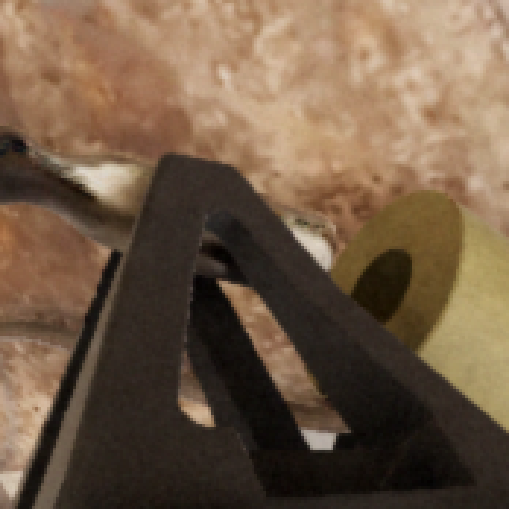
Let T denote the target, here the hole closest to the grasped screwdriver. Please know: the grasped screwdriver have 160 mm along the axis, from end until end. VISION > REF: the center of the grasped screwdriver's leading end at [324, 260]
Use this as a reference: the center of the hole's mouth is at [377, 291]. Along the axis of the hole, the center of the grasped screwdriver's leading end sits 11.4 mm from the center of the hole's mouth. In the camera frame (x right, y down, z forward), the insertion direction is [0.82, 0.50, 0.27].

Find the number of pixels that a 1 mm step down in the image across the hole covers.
5.1
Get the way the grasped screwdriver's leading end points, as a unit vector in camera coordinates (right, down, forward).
[0.93, 0.28, 0.25]
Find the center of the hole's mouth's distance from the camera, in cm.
15.3 cm
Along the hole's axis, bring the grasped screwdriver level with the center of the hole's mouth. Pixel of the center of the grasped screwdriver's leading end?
[368, 286]
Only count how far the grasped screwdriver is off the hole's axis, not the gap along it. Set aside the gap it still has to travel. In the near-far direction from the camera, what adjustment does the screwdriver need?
Move it nearer the camera.
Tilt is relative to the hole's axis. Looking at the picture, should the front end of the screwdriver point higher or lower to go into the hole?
lower
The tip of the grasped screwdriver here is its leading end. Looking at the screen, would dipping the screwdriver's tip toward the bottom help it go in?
Yes
